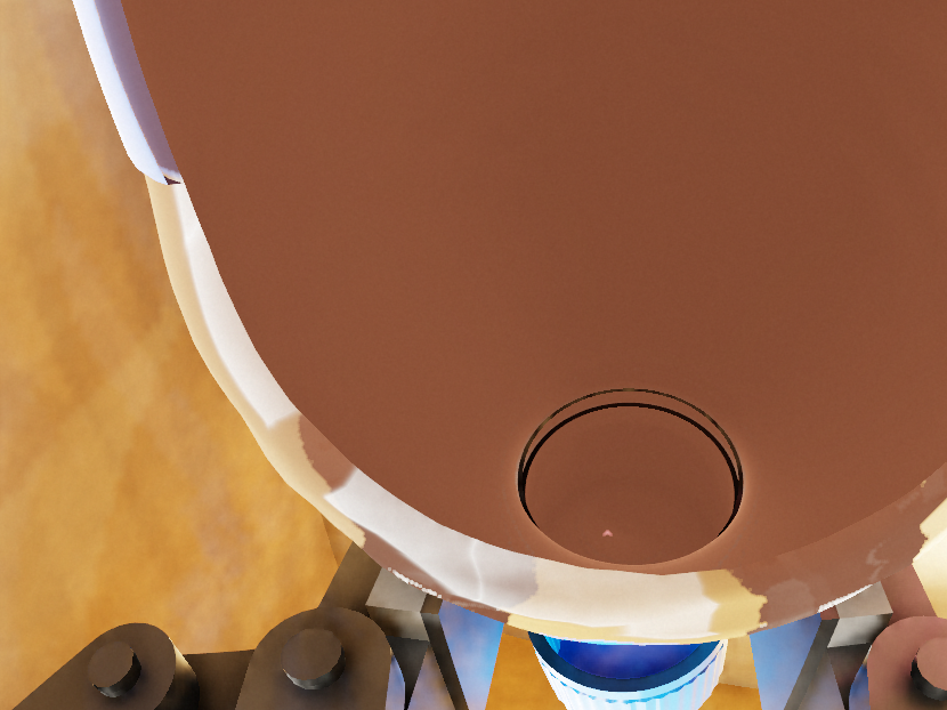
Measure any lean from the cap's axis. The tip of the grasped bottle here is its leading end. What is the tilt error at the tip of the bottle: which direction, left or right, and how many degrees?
Left, 5°
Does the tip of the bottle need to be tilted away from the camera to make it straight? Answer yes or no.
no
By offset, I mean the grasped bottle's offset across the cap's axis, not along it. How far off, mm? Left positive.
-1 mm
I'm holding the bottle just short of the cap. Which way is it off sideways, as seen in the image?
Right.
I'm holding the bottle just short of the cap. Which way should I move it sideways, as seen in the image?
Left.
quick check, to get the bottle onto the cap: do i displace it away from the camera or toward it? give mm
toward the camera, 3 mm
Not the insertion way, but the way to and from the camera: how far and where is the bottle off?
3 mm too far from the camera
